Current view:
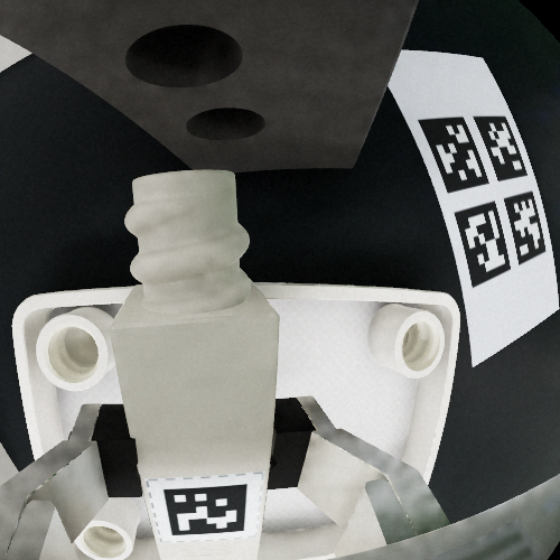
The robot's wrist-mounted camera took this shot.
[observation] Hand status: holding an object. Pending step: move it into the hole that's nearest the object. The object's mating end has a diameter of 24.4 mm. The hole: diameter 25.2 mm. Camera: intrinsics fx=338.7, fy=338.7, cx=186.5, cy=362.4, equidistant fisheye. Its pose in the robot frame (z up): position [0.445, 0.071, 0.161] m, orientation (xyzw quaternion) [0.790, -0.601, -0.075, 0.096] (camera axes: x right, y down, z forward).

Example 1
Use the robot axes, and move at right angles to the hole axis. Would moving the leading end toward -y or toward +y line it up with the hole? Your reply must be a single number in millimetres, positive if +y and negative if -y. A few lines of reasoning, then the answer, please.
Move to the right ≈ 1.7 mm, along [0.32, -0.95, 0.02]
Move away from the viewer ≈ 0.5 mm, along [0.01, -0.02, -1.00]
y: 1.7 × -0.95 + 0.5 × -0.02 = -1.6 mm
Answer: -1.6

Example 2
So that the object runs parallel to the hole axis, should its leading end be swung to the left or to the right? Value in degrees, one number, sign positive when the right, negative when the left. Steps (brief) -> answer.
Leading end at (183, 175)
50 mm back along its center line: (199, 396)
If it were straight, that would be at (196, 420)
The difference has a component of 4.1 px to the right
At about 4.42 px/mm, that's 4.1 / 4.42 = 0.9 mm
Its tail end leans asin(0.9 / 50) = 1° that way, so its leading end points to the left
Answer: +1

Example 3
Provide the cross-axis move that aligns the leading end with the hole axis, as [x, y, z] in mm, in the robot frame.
[0.5, -1.6, -0.4]

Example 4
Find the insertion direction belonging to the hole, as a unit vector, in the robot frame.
[0.95, 0.32, 0.00]

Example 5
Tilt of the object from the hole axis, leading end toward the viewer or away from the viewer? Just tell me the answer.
toward

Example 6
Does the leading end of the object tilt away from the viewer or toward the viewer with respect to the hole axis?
toward

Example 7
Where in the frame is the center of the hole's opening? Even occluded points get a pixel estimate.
(184, 59)

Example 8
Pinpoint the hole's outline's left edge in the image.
(125, 65)

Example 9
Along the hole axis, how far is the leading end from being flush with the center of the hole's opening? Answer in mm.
29.3 mm

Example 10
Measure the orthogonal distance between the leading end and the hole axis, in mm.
1.7
